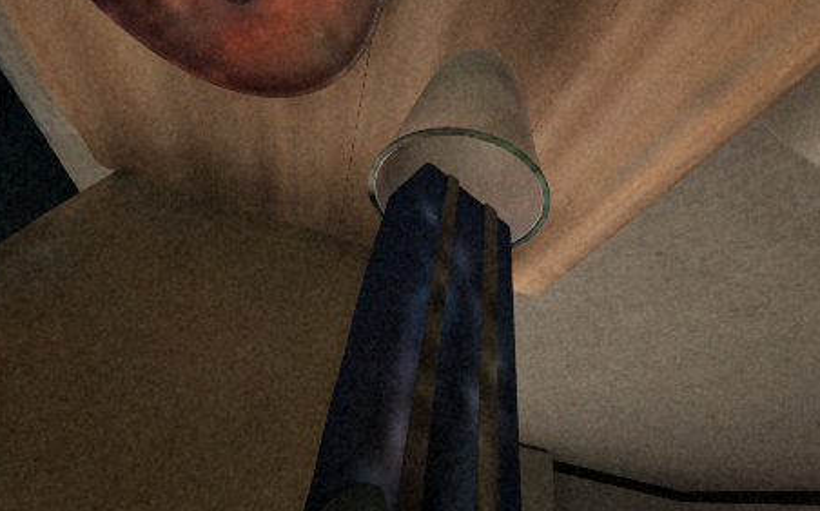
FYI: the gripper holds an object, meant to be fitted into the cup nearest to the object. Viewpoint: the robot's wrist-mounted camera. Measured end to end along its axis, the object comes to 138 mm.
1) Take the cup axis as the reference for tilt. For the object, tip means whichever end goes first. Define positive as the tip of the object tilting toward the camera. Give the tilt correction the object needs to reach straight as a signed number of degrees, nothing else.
8

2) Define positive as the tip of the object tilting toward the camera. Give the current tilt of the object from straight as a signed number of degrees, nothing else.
-8

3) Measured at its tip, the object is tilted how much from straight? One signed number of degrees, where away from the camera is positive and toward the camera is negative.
+8°

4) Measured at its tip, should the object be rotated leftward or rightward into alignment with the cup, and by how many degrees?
Rightward, 2°

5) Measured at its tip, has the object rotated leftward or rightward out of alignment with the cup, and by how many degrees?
Leftward, 2°

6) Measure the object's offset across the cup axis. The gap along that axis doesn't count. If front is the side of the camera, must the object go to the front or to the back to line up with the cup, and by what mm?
To the back, 21 mm.

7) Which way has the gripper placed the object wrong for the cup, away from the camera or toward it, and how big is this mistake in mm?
Toward the camera, 21 mm.

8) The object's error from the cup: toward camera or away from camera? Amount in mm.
Toward camera, 21 mm.
